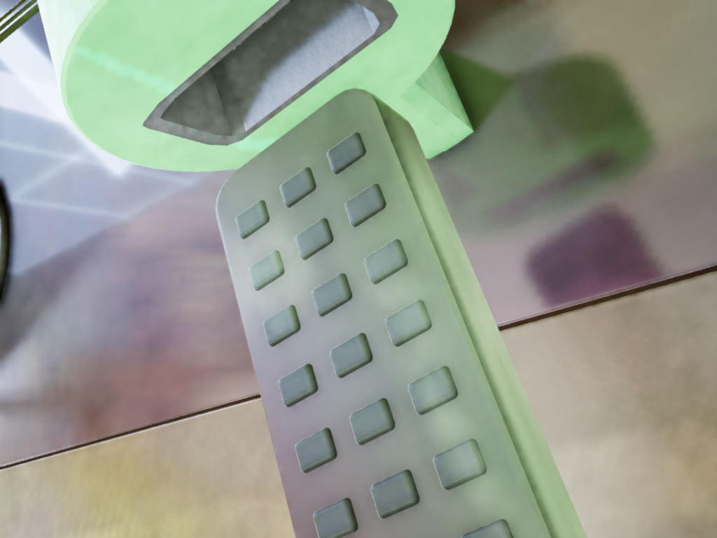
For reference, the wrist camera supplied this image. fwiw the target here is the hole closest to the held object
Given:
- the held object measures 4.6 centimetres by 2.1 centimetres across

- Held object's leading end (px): (307, 149)
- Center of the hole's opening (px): (269, 70)
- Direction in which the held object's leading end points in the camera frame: [-0.29, -0.84, 0.46]
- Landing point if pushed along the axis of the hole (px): (281, 76)
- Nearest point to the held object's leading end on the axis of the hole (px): (295, 144)
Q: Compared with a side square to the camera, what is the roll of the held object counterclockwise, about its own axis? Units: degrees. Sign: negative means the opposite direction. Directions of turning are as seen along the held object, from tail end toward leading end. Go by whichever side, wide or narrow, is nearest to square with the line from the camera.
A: 28
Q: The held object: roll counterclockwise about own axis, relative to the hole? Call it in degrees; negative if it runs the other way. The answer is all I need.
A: -4
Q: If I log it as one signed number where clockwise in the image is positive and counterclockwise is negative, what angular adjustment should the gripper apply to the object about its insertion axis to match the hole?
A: -4°
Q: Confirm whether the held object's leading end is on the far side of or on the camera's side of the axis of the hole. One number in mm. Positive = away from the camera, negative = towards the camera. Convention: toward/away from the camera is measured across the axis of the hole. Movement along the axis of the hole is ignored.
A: 4.1
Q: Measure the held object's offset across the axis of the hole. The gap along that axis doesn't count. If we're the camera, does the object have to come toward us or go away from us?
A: toward us
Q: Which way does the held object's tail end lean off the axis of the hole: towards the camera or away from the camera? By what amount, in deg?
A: 11° towards
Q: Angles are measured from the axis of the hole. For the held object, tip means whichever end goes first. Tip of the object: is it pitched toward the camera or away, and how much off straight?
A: Away, 11°
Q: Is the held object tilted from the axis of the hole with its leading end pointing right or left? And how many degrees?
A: 1° right
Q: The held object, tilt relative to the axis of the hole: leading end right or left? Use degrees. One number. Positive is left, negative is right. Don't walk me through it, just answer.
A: -1
